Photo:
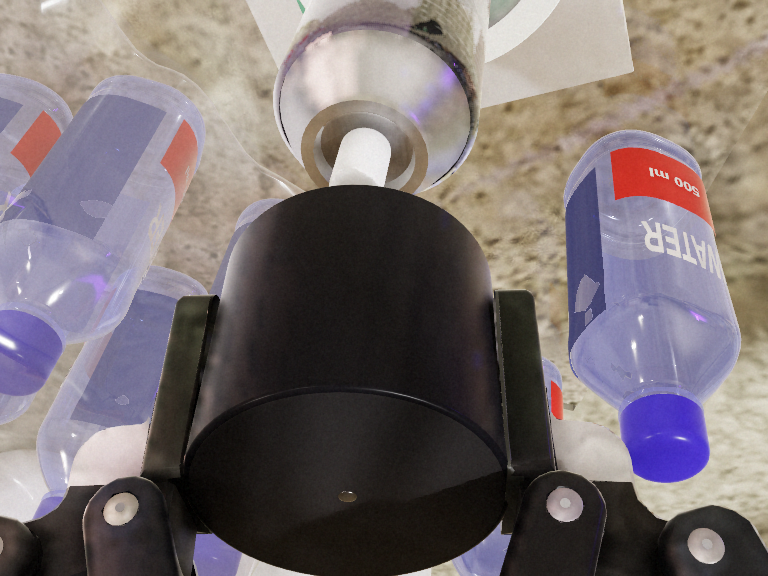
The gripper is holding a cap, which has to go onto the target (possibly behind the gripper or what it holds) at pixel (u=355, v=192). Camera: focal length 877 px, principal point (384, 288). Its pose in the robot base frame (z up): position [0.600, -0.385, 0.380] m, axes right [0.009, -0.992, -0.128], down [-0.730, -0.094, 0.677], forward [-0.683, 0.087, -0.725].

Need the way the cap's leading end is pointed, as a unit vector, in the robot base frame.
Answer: [-0.01, 0.11, -0.99]
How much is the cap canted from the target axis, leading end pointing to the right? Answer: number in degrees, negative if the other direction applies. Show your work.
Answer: Leading end at (359, 291)
30 mm back along its center line: (351, 411)
If it were straight, that would be at (332, 411)
The difference has a component of 18.0 px to the right
At about 5.89 px/mm, that's 18.0 / 5.89 = 3.1 mm
Its back end leans asin(3.1 / 30) = 6° that way, so its leading end points to the left
Final answer: -6
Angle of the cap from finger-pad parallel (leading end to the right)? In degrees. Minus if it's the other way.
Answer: 0
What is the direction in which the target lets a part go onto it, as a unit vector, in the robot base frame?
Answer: [0.00, 0.00, -1.00]
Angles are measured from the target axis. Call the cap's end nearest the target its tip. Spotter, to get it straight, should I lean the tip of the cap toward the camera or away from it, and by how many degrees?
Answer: Toward the camera, 2°
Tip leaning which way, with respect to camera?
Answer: Away from the camera.
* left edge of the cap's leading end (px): (227, 269)
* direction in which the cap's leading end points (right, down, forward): [0.02, -0.67, 0.74]
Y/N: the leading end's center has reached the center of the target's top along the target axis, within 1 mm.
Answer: no
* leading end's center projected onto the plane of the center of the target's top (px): (380, 196)
